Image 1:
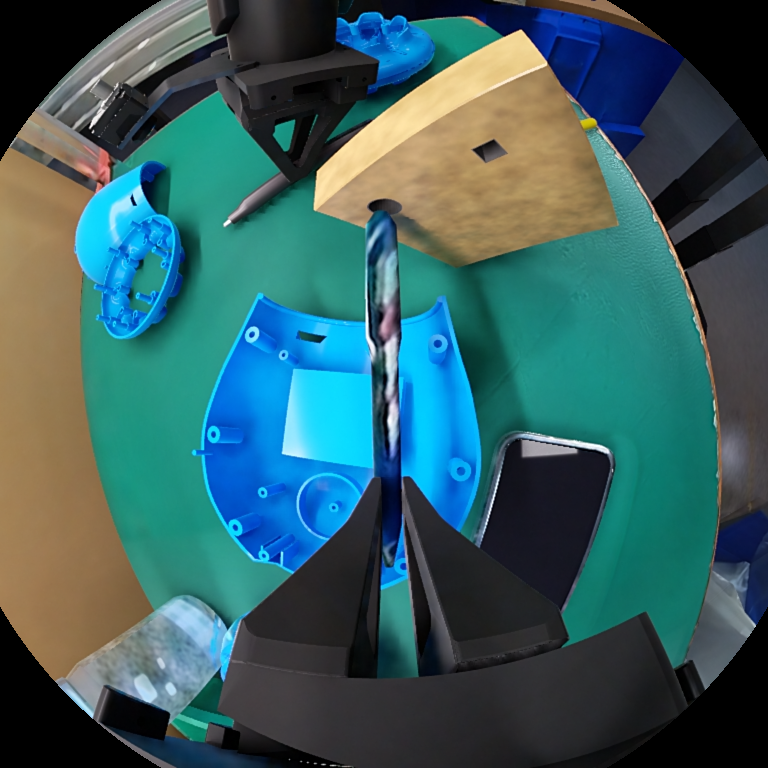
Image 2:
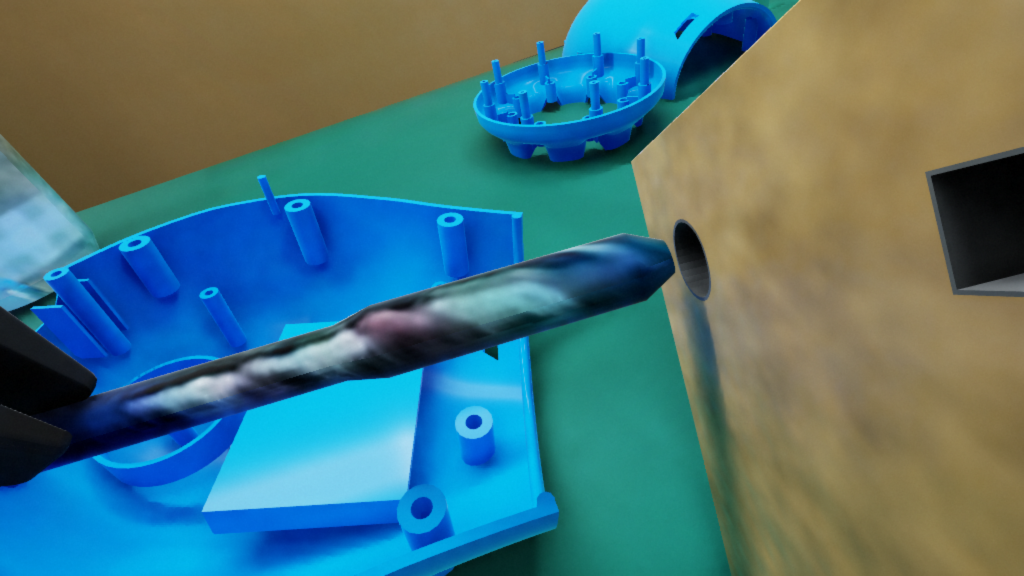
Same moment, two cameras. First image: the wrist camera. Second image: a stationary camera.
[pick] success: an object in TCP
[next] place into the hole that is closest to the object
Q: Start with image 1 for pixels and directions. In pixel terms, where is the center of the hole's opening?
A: [384, 207]
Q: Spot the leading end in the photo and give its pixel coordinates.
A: [381, 213]
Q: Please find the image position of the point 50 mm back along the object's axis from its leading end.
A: [384, 335]
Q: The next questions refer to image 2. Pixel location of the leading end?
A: [668, 256]
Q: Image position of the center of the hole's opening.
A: [690, 259]
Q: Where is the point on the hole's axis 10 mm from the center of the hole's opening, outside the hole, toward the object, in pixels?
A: [631, 274]
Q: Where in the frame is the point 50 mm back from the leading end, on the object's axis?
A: [385, 340]
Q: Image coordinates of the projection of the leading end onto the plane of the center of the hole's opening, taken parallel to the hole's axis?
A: [687, 251]
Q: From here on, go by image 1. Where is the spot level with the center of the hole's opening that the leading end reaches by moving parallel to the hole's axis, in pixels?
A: [380, 206]
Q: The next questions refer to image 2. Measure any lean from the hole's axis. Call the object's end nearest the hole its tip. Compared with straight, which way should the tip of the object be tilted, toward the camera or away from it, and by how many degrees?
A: Away from the camera, 3°
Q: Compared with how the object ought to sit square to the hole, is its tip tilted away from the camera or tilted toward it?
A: Toward it
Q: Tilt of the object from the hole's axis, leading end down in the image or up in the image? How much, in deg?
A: up, 2 degrees
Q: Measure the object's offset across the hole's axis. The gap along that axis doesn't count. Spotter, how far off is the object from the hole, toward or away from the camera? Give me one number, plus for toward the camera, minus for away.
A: -0.7 mm
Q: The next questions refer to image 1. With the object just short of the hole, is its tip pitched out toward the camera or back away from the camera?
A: Out toward the camera
